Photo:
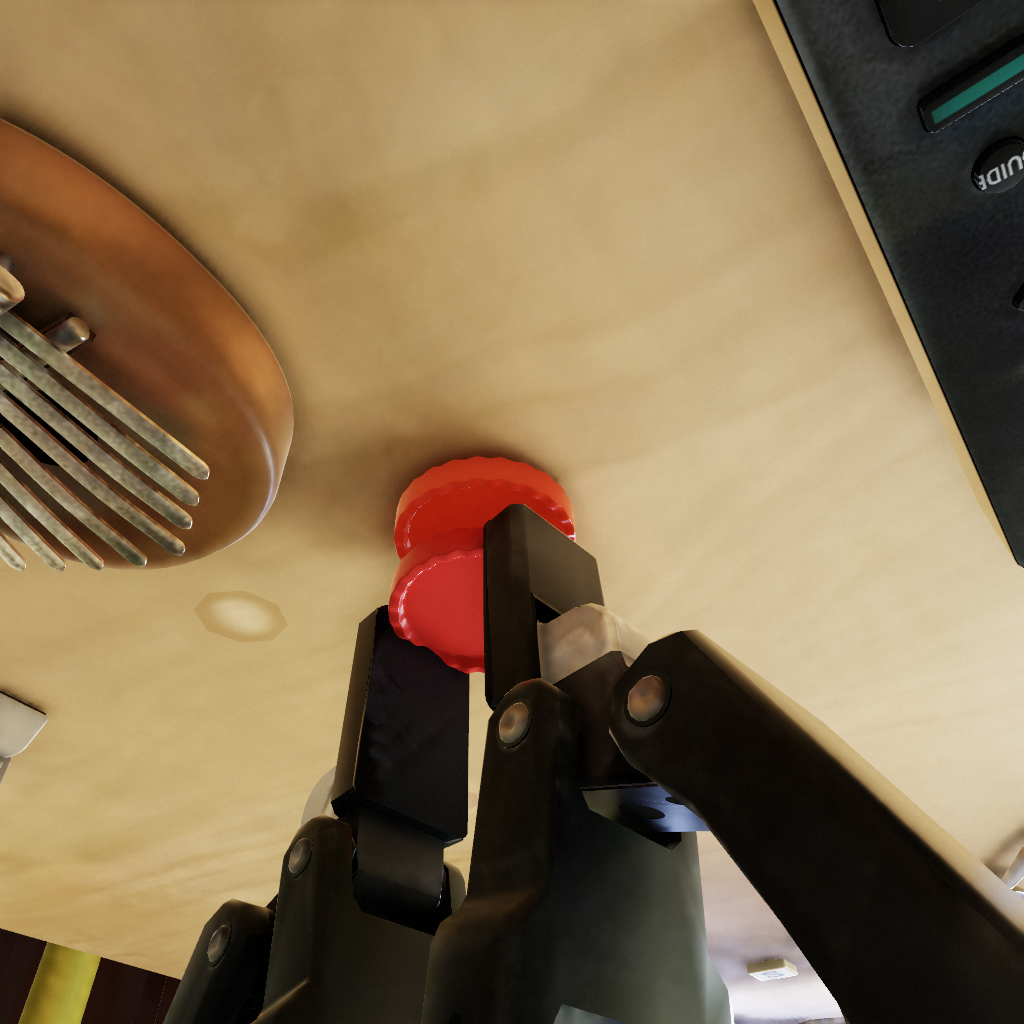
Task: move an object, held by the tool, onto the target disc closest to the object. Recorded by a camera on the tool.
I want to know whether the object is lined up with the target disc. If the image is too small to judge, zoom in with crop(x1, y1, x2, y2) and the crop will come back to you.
crop(290, 370, 650, 730)
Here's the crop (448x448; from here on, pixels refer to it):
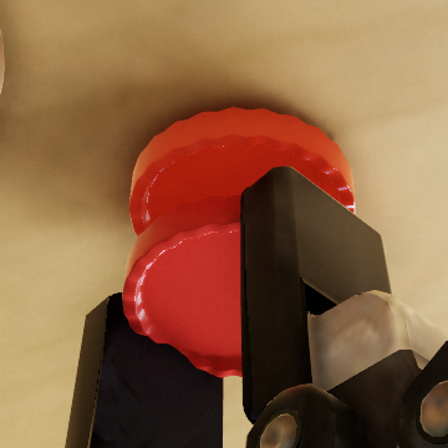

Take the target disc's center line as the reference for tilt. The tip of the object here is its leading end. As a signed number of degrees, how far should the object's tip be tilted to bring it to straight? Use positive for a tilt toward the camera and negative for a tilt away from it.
+6°

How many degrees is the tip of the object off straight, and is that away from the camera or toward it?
6°, away from the camera

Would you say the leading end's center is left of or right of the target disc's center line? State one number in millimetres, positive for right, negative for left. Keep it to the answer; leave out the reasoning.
-1

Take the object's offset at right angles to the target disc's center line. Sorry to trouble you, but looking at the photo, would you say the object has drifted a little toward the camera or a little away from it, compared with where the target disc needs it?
away

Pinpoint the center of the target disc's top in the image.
(242, 218)

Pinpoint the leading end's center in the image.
(237, 275)

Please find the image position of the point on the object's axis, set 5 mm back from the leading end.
(237, 301)

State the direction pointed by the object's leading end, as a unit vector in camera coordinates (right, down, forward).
[-0.01, -0.65, 0.76]

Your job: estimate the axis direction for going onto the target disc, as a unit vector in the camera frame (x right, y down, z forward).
[-0.01, -0.73, 0.69]

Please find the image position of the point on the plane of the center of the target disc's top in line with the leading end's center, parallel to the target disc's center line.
(238, 253)
